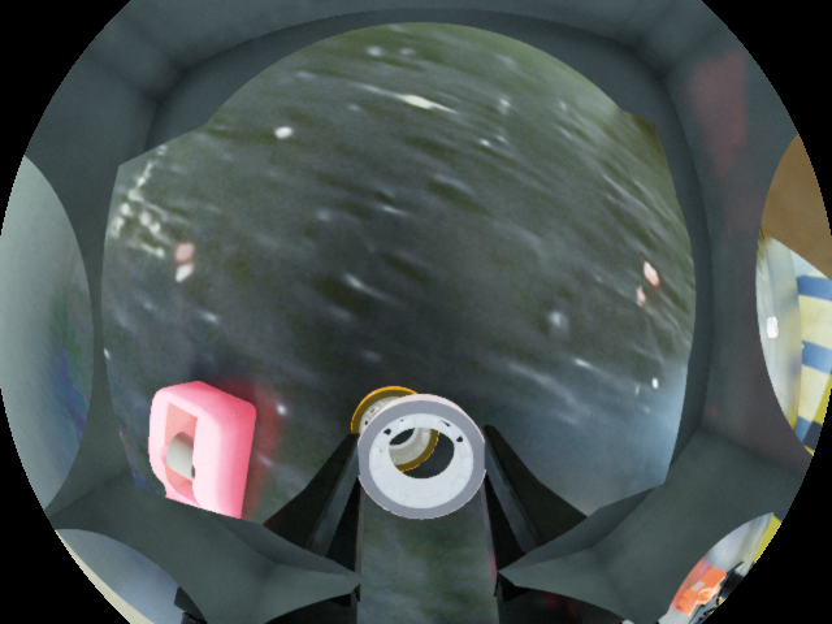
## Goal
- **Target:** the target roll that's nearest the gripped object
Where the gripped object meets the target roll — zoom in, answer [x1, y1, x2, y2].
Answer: [340, 350, 540, 550]
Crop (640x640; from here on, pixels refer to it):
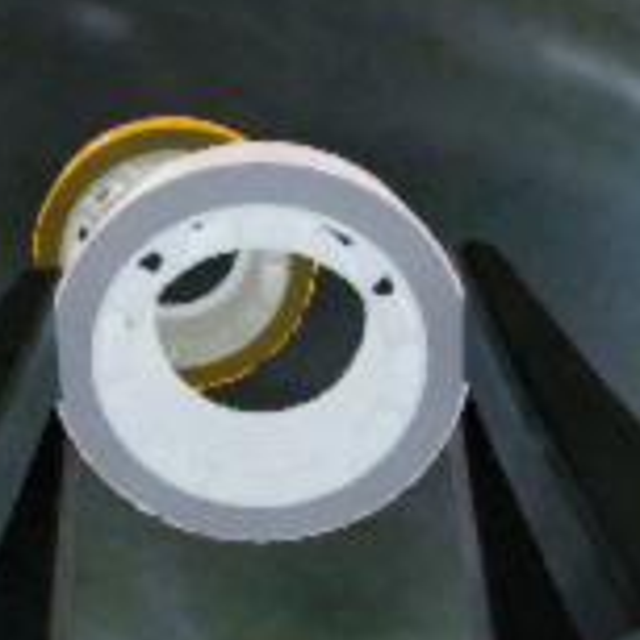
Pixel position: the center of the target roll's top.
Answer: (176, 262)
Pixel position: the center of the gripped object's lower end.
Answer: (260, 318)
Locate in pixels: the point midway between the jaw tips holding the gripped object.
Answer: (258, 292)
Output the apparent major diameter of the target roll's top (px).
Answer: 285
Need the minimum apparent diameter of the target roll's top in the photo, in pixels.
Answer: 267
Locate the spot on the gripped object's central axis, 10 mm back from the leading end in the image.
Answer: (259, 343)
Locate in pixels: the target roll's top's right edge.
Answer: (318, 258)
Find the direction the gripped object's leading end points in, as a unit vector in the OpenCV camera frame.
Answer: [0.03, 0.18, 0.98]
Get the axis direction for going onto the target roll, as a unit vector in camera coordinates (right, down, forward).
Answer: [-0.11, 0.17, 0.98]
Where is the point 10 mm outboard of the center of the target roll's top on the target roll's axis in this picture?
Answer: (179, 278)
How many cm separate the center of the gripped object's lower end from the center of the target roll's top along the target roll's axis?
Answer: Can't tell exactly from nearly end-on: about 2.60 to 4.10 cm. A side view would help.
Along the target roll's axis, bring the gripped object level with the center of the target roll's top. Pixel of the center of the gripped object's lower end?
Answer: (234, 263)
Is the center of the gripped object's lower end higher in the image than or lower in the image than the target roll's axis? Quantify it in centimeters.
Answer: 0.03 cm lower
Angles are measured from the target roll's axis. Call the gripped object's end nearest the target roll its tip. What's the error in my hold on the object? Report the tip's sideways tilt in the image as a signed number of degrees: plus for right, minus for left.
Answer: 8.1°
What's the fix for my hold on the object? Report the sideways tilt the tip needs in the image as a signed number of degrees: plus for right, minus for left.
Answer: -8.1°
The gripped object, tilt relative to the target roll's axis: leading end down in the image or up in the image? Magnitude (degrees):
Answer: 0.6° down
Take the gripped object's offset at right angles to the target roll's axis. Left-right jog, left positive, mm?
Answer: 8.7 mm
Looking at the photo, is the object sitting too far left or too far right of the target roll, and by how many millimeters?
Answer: Too far right, 8.7 mm
